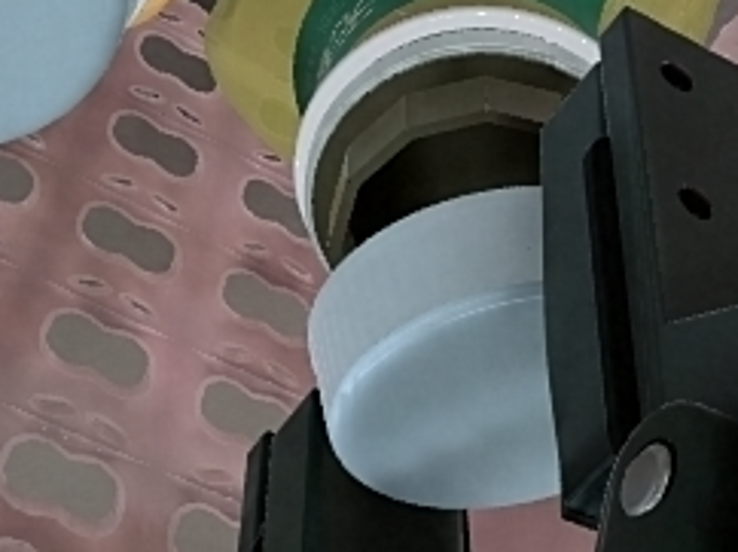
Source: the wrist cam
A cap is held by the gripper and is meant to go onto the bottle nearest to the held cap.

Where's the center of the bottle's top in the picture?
(485, 248)
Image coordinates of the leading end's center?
(496, 310)
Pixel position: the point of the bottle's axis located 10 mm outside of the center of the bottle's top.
(490, 301)
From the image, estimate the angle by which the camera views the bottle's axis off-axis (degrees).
33
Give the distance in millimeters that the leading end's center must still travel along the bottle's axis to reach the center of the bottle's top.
8.8 mm
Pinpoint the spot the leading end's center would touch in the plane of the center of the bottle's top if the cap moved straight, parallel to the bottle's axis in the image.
(491, 264)
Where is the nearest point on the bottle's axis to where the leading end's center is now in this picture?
(489, 294)
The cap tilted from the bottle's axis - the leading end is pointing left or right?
left
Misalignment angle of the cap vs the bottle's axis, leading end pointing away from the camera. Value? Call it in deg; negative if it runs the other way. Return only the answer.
-19
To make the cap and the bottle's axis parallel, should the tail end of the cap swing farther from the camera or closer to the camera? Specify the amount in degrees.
19 degrees closer
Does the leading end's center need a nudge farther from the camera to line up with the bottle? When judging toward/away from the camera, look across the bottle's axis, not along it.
no
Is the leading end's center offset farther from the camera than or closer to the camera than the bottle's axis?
farther
